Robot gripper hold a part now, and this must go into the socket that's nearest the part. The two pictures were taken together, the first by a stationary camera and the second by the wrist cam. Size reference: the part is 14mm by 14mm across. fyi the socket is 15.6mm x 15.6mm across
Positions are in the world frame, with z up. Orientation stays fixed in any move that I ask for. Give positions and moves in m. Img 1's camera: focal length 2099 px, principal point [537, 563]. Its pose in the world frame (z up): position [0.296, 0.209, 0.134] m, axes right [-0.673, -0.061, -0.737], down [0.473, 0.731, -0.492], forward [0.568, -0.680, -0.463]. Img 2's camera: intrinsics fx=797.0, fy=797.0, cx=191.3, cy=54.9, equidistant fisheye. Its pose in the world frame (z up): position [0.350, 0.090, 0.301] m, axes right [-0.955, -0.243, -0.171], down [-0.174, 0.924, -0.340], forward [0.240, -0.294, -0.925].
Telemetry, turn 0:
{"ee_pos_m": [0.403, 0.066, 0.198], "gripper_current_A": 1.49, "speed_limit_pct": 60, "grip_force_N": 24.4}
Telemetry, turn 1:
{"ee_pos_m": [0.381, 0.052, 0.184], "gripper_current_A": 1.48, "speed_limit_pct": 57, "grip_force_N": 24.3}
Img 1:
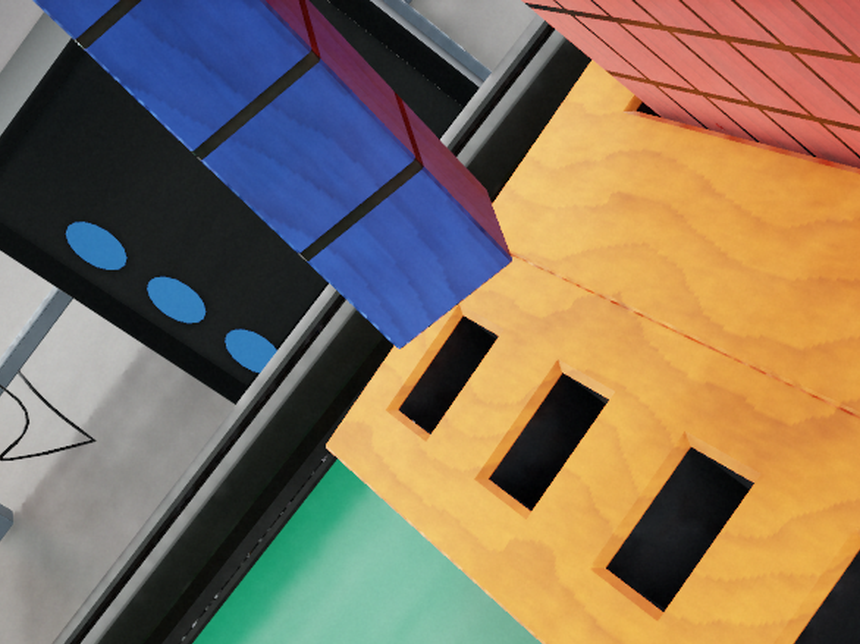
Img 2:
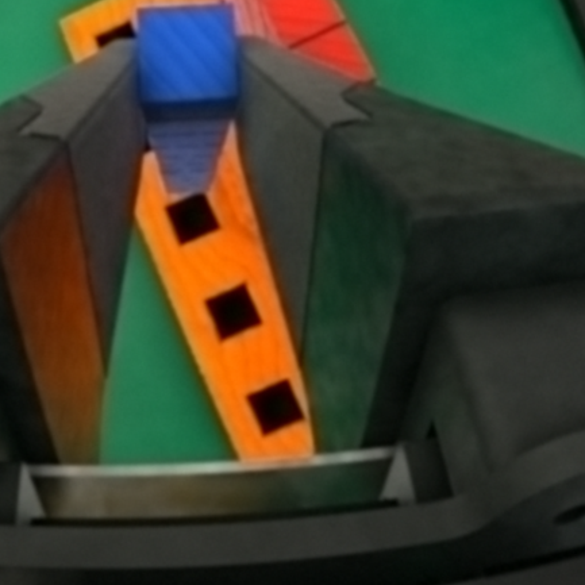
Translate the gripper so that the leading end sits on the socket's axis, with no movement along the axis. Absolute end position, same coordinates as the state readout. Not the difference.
[0.383, 0.062, 0.184]
